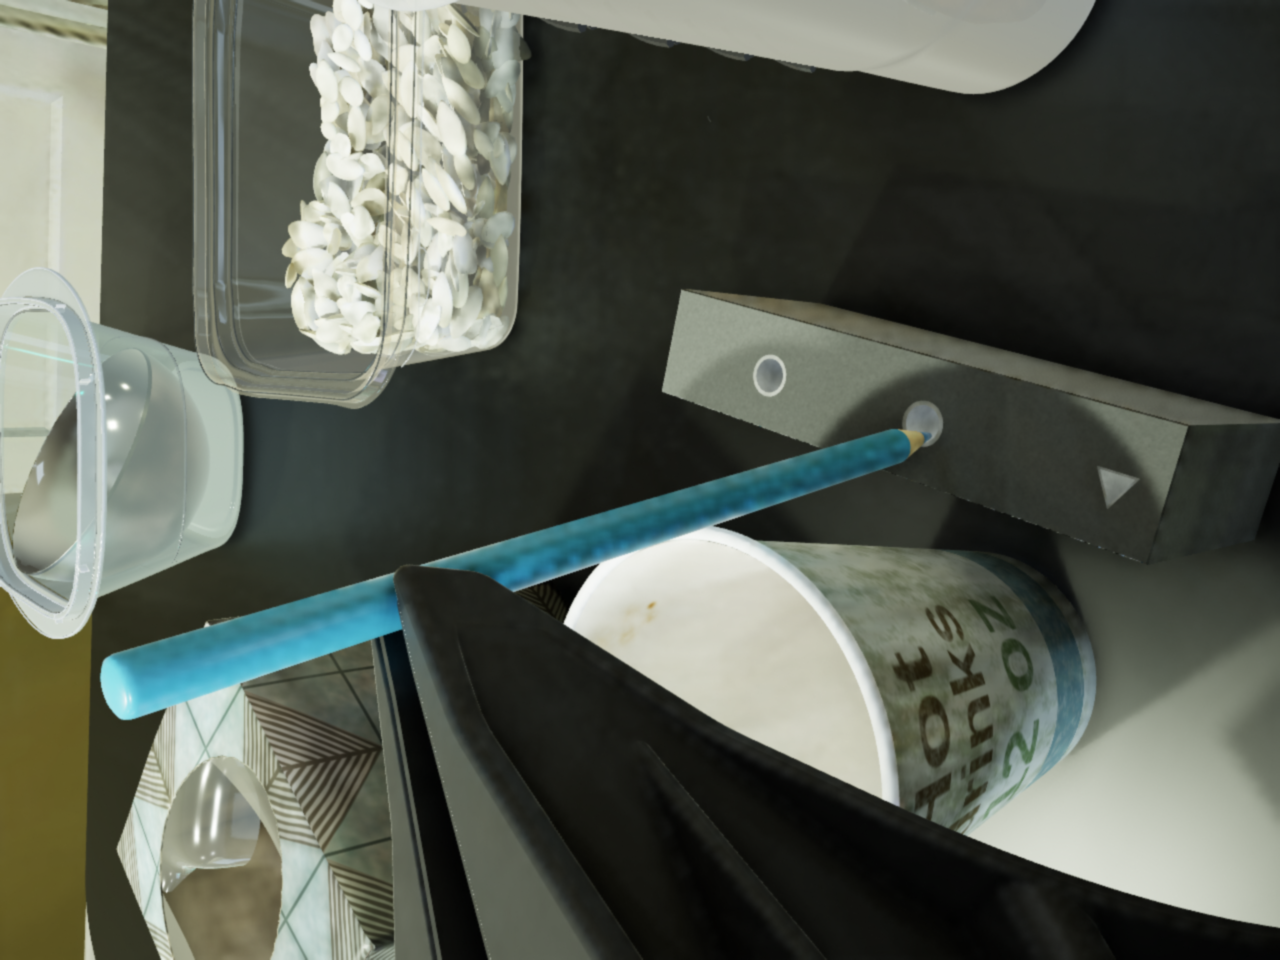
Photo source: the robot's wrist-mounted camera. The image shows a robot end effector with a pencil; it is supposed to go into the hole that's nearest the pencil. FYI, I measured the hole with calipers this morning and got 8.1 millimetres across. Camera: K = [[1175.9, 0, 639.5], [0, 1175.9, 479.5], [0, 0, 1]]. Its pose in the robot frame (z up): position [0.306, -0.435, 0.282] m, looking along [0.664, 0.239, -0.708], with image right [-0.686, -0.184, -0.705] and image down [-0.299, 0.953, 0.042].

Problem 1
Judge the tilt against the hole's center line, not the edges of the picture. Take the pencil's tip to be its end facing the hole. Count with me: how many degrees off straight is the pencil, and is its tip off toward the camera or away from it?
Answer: 3 degrees, away from the camera.

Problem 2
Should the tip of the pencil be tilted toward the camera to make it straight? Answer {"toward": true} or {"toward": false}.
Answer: {"toward": true}

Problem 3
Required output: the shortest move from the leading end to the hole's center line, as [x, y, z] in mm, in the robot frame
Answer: [3.8, -1.5, 0.0]

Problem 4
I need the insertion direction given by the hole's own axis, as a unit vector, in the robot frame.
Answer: [0.00, 0.00, -1.00]

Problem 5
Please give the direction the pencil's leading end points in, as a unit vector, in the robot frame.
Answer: [0.08, -0.12, -0.99]

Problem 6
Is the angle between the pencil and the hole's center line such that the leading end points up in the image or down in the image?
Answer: Up

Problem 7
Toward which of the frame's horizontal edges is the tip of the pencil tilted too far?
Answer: Toward the top edge

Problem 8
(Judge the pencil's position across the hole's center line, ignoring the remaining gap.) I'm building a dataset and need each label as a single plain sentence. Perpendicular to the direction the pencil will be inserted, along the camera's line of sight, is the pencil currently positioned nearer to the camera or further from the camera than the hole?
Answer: It is positioned nearer to the camera.

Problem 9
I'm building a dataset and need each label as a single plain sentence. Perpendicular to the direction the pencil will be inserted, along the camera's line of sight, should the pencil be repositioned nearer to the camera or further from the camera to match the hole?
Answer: It should be repositioned further from the camera.

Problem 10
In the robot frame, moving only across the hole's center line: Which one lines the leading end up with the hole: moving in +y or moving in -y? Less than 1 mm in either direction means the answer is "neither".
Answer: -y
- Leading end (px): [929, 435]
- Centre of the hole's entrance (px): [922, 423]
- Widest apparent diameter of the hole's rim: 38 px
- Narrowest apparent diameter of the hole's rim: 33 px
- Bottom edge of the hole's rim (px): [922, 442]
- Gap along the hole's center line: 2 mm
